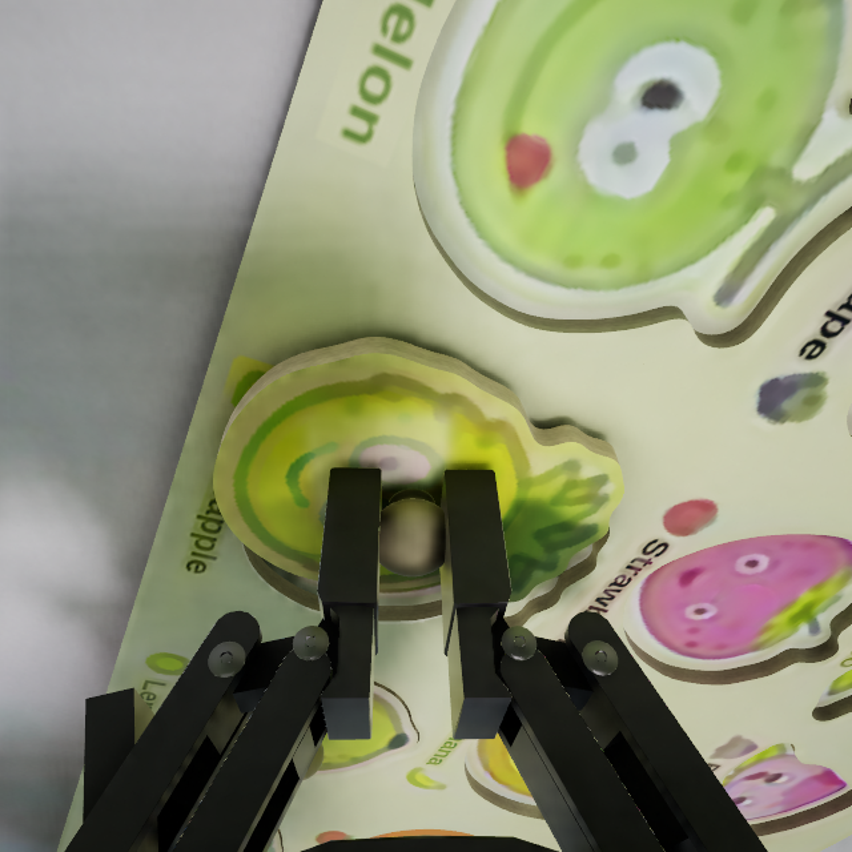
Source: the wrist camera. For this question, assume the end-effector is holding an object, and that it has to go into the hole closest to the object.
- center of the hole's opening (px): (426, 544)
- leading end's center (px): (420, 485)
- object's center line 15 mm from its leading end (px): (423, 559)
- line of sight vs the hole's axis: 49 degrees
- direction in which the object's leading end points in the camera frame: [-0.03, -0.65, 0.75]
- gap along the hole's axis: 2.1 mm
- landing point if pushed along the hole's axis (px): (420, 476)
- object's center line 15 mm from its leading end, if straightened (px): (425, 558)
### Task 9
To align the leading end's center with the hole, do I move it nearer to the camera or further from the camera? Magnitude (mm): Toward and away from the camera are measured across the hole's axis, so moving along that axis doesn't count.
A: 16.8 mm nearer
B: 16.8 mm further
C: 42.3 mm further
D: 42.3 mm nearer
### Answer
B
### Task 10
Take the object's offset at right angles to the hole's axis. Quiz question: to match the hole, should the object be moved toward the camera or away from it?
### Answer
Away from it
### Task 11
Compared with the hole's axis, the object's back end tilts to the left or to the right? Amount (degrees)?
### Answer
left, 1 degree
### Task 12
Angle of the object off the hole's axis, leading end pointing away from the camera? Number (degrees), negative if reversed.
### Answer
-1
